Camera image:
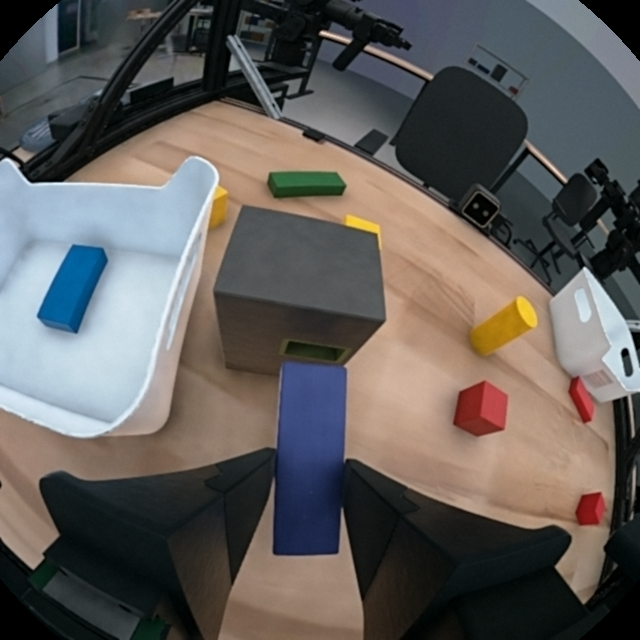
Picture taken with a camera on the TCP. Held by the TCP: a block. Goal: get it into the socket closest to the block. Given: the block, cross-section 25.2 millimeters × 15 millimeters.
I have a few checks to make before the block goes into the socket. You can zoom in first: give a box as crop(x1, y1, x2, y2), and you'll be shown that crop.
crop(180, 230, 530, 580)
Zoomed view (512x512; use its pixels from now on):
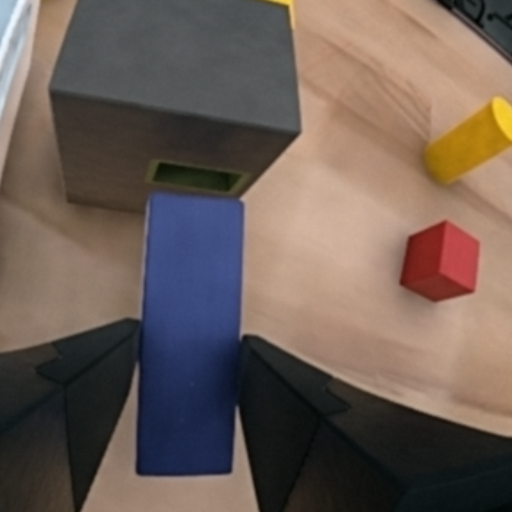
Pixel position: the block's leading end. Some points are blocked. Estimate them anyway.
[194, 201]
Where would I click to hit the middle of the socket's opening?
[196, 178]
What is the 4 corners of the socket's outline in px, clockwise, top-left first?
[159, 161], [243, 174], [228, 192], [152, 181]
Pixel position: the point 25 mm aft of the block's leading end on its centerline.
[189, 291]
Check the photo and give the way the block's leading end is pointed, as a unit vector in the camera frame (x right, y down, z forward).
[0.05, -0.93, 0.37]
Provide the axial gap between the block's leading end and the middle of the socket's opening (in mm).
12.2 mm
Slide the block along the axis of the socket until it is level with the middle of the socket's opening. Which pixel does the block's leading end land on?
[196, 161]
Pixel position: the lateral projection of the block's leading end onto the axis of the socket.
[193, 214]
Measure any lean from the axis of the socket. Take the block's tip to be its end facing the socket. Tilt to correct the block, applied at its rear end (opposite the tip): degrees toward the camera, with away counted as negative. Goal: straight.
8°
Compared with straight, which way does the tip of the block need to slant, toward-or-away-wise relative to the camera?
Away from the camera
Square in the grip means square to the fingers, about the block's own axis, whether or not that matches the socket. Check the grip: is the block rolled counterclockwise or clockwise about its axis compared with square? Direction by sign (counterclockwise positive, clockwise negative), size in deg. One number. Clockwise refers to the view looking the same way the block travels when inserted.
-9
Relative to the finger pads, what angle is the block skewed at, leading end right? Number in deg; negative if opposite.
-4
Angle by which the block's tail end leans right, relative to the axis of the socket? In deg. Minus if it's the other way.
+1
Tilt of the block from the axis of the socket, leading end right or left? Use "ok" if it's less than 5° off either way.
ok
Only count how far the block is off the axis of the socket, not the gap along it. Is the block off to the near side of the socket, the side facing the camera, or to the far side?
near
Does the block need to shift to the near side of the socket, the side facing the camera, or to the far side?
far
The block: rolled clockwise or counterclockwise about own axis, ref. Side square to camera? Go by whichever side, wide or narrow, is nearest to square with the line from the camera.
Clockwise
